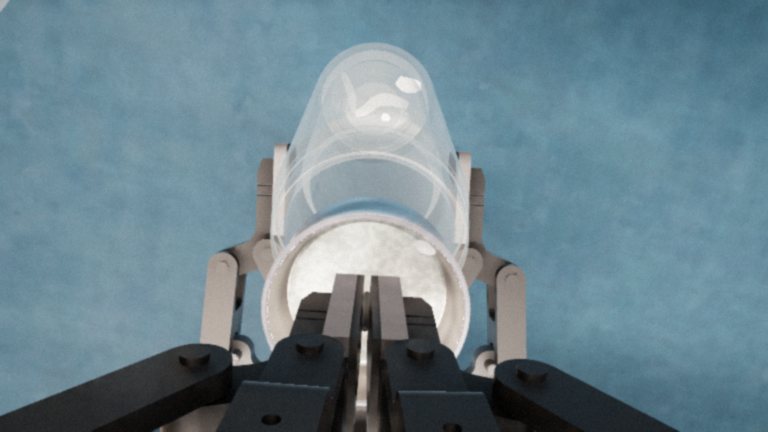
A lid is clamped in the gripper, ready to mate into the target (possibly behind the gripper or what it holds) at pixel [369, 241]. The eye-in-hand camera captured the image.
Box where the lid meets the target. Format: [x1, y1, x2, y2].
[190, 40, 540, 390]
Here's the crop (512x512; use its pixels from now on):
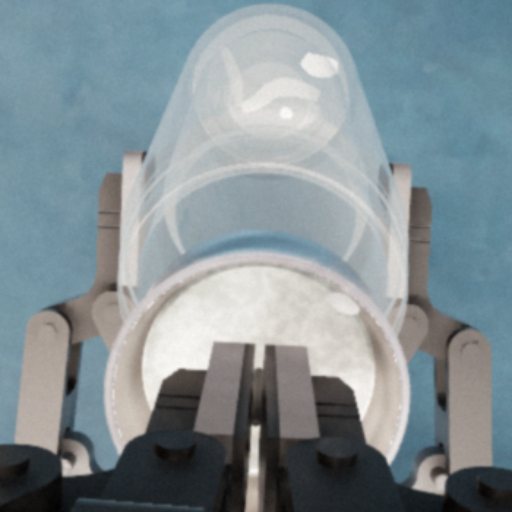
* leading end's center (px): [259, 352]
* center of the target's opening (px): [262, 294]
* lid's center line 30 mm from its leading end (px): [255, 422]
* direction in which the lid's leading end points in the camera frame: [0.00, -0.27, 0.96]
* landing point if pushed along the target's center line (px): [262, 293]

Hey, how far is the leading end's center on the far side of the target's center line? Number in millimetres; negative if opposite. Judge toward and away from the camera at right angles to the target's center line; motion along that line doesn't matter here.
-0.2

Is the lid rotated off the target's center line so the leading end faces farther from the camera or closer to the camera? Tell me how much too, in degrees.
farther, 8°
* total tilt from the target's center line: 8°
